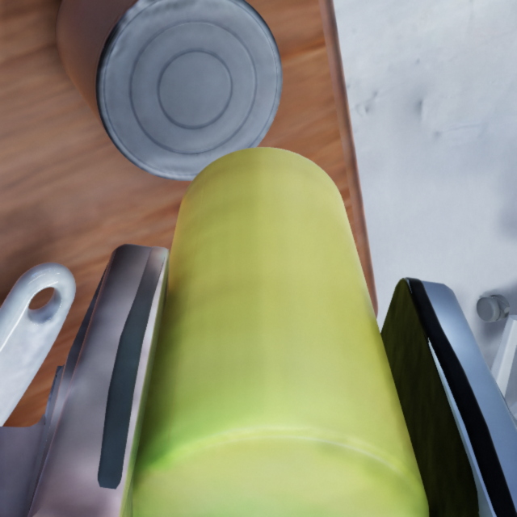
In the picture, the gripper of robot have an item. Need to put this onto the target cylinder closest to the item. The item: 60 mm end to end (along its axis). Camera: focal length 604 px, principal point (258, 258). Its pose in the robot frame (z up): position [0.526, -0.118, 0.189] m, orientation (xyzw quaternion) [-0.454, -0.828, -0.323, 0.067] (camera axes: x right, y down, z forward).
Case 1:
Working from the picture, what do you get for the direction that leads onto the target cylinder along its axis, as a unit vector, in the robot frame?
[0.00, 0.00, -1.00]
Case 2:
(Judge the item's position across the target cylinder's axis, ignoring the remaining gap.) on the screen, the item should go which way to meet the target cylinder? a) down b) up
b
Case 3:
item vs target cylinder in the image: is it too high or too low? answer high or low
low
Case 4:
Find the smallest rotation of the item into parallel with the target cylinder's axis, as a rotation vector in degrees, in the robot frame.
[-17, -16, 0]
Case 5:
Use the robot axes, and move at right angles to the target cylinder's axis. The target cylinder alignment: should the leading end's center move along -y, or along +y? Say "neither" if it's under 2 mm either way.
-y
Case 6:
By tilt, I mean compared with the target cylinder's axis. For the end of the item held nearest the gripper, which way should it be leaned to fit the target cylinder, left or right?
right
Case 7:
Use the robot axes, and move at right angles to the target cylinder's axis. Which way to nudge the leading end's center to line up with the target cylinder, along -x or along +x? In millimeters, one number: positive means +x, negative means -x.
-11.4
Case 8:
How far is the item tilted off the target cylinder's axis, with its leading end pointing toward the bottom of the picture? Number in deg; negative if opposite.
-1
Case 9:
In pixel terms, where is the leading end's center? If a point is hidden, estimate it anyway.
(262, 223)
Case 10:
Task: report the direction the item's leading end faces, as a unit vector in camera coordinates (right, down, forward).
[-0.01, -0.54, 0.84]
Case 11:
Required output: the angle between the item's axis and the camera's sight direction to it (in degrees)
29°
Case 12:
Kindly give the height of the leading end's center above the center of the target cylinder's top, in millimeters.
40.7 mm
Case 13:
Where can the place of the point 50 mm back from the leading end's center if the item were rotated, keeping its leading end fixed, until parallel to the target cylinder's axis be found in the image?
(442, 412)
